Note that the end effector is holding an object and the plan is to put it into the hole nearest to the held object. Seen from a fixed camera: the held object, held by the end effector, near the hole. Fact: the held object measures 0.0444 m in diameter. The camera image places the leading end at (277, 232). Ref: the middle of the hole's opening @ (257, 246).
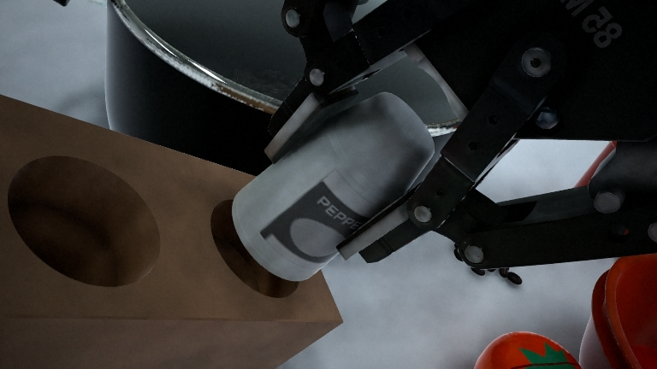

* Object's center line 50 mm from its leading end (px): (366, 157)
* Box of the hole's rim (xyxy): [210, 199, 299, 297]
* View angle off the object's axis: 55 degrees
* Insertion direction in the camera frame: [-0.71, 0.59, 0.38]
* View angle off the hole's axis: 57 degrees
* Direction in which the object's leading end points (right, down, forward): [-0.68, 0.57, 0.46]
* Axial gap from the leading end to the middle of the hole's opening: 0.96 cm
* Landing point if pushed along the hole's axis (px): (261, 245)
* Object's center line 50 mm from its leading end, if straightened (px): (369, 155)
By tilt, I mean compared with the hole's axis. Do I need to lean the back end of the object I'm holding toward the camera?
No.
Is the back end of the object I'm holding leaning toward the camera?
Yes.
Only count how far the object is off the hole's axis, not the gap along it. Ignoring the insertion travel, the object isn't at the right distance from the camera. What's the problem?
It's too far from the camera.
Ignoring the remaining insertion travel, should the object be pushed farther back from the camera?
No.
